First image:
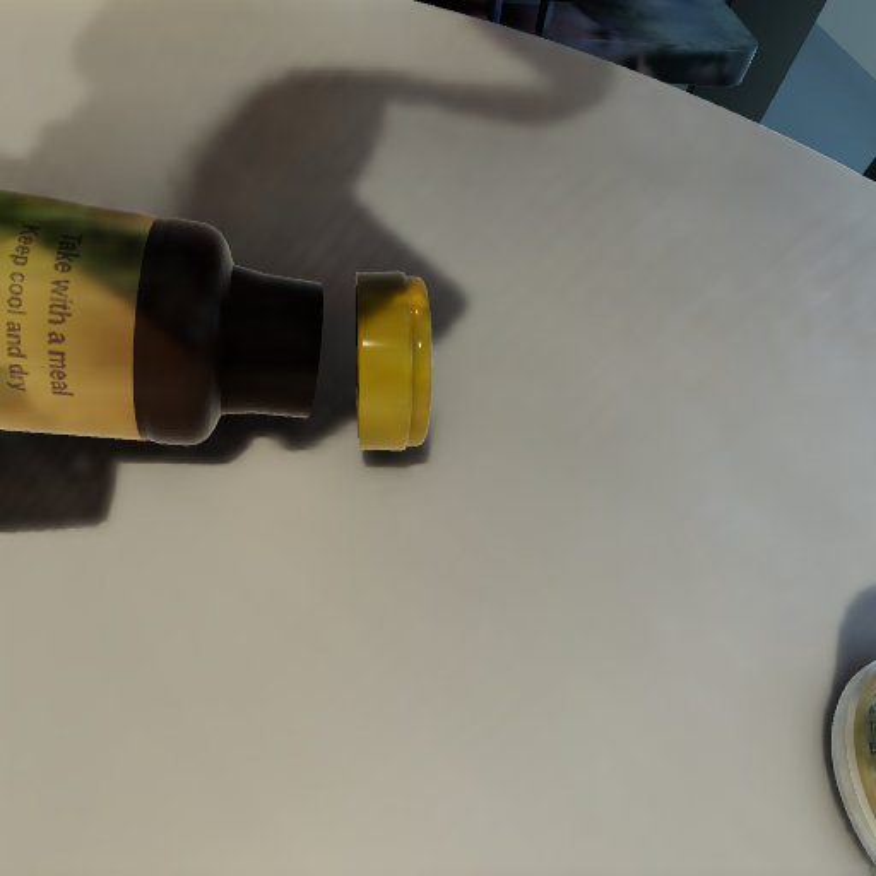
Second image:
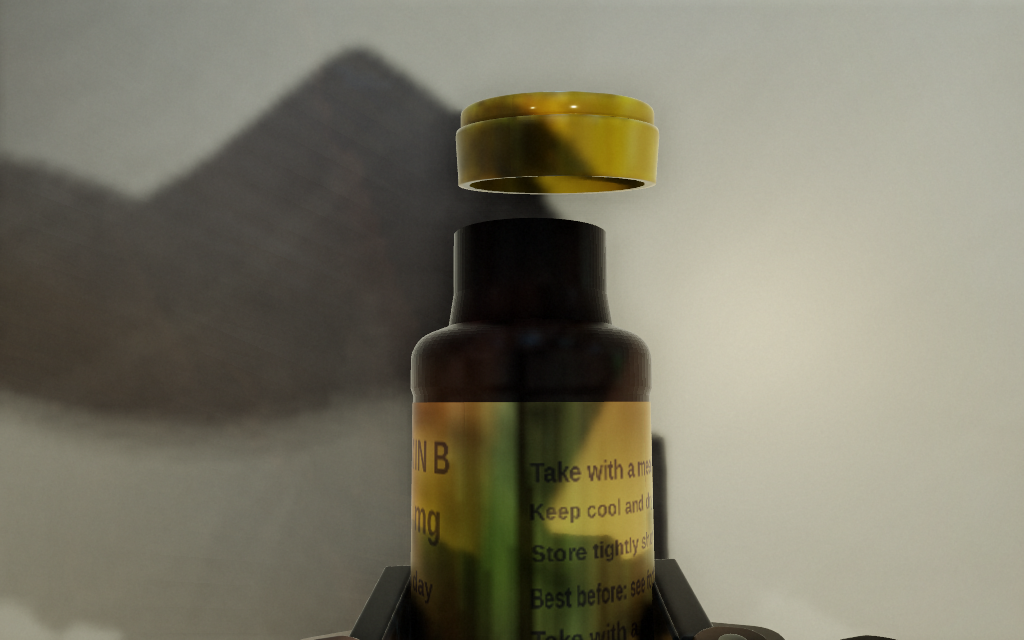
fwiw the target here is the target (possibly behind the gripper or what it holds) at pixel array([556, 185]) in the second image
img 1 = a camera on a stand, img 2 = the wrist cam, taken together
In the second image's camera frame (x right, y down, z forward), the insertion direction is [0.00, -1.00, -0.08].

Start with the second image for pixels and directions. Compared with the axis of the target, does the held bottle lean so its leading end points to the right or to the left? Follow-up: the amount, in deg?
1 degree left
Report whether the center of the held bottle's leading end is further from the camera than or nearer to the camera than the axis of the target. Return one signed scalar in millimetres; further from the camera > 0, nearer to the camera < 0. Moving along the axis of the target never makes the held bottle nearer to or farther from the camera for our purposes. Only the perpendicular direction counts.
2
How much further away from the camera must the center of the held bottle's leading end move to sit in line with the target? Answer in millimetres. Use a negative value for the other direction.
-2
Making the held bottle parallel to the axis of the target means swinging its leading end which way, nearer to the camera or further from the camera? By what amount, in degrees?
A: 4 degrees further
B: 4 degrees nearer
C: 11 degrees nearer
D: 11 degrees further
C
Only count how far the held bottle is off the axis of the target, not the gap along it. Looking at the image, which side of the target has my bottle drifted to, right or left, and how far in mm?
Left, 6 mm
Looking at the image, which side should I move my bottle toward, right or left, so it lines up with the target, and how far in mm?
Right, 6 mm
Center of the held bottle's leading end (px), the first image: (313, 351)
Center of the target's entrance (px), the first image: (357, 362)
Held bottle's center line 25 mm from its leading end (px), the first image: (201, 337)
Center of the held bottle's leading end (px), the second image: (530, 236)
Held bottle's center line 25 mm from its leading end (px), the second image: (530, 354)
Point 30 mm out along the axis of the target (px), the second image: (556, 330)
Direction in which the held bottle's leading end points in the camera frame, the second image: [0.00, -0.99, 0.11]
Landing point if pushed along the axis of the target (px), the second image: (529, 187)
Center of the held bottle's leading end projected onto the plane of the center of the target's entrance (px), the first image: (356, 351)
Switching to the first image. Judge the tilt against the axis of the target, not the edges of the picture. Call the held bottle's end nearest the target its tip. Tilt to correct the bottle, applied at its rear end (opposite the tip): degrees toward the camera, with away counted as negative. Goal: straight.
-9°
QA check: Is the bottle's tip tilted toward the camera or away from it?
The tip is tilted 9° away from the camera.
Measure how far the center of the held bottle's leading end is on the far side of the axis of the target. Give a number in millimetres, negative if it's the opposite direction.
5
